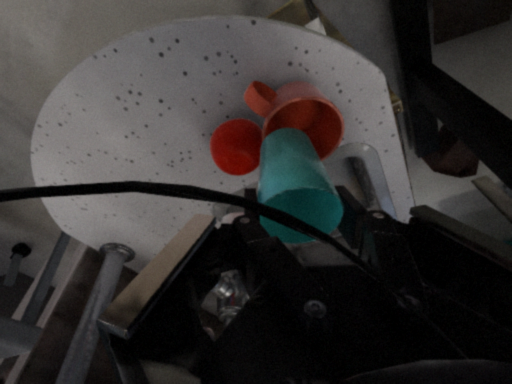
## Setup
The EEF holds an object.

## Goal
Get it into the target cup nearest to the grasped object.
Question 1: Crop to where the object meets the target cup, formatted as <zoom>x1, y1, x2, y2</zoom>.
<zoom>190, 50, 420, 280</zoom>
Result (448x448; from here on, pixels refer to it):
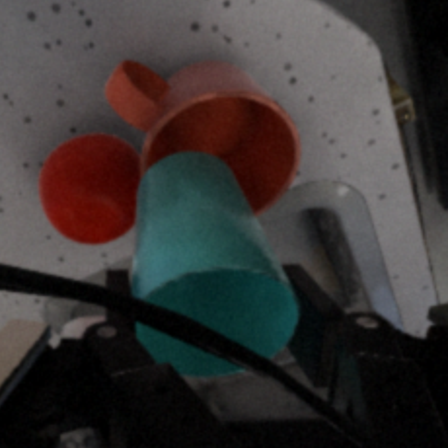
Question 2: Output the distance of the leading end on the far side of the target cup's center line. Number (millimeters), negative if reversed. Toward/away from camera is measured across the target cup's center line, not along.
+6
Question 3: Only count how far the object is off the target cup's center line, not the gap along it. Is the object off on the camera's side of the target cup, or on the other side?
the other side
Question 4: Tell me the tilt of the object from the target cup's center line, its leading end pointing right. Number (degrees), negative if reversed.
-1
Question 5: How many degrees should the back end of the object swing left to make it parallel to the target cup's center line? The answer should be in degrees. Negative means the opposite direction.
+1
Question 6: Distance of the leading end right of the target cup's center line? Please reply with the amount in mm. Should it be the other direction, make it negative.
-14
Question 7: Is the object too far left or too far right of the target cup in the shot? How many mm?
Left, 14 mm
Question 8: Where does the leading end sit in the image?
[186, 193]
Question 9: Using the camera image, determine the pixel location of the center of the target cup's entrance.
[219, 167]
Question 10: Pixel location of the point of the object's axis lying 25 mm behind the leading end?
[195, 236]
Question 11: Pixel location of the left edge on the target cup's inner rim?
[147, 184]
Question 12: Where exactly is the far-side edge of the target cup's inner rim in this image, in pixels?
[229, 223]
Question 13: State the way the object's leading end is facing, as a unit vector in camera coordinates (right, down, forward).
[-0.04, -0.70, 0.71]
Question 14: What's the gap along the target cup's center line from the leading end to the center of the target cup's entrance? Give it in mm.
3 mm
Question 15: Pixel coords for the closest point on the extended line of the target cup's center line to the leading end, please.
[220, 172]
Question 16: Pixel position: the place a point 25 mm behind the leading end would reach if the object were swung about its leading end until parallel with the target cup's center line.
[193, 236]
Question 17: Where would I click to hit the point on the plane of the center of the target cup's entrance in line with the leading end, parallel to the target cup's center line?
[185, 188]
